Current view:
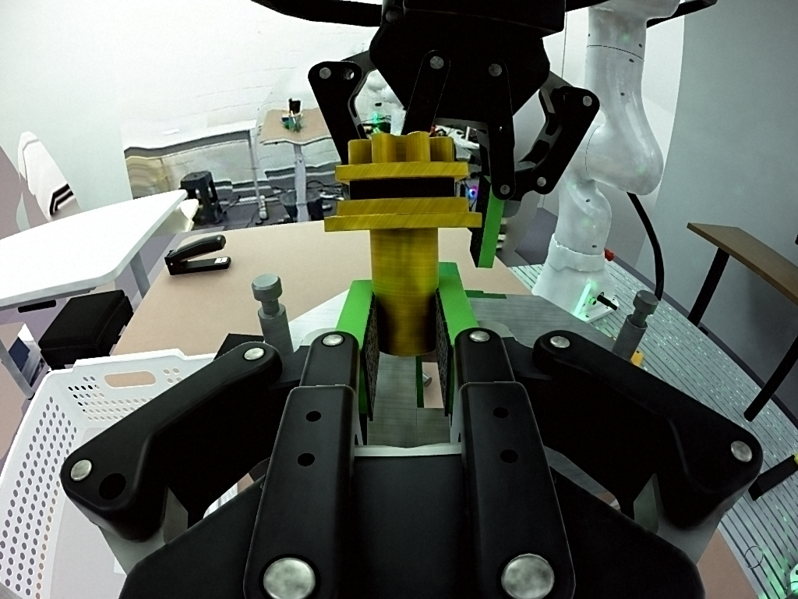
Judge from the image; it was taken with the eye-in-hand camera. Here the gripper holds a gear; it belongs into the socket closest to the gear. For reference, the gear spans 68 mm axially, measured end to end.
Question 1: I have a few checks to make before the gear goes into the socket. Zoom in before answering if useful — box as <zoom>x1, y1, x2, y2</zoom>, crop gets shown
<zoom>110, 40, 570, 500</zoom>
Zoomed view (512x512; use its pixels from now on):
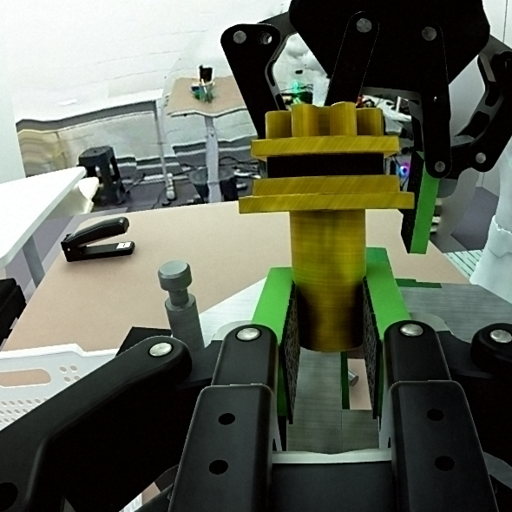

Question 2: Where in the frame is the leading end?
(330, 338)

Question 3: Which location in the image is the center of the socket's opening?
(393, 367)

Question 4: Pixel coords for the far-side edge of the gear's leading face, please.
(336, 326)

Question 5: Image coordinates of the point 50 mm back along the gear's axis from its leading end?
(326, 174)

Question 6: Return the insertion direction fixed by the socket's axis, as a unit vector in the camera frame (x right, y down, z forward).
[-0.03, 0.83, 0.55]

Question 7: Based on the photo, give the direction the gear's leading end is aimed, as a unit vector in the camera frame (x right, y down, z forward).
[0.03, 0.96, 0.26]

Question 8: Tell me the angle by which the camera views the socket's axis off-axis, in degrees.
46.0°

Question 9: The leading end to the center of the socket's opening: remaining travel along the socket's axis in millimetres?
13 mm

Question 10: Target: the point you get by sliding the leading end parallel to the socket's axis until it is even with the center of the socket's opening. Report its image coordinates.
(329, 368)

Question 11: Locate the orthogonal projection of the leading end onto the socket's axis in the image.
(399, 338)

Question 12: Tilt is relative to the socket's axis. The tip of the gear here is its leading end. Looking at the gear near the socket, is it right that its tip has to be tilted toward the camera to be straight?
No

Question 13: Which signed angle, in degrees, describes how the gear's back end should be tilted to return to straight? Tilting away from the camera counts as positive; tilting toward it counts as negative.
-17.5°

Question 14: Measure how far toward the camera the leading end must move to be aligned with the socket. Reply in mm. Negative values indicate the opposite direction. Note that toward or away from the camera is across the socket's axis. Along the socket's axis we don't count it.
-4

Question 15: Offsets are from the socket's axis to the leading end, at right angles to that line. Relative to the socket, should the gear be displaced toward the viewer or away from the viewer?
Away from the viewer

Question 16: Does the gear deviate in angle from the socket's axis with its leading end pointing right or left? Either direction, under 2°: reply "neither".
right

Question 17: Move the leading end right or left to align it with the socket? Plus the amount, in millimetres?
right, 22 mm

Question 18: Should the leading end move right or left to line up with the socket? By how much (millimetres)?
right, 22 mm
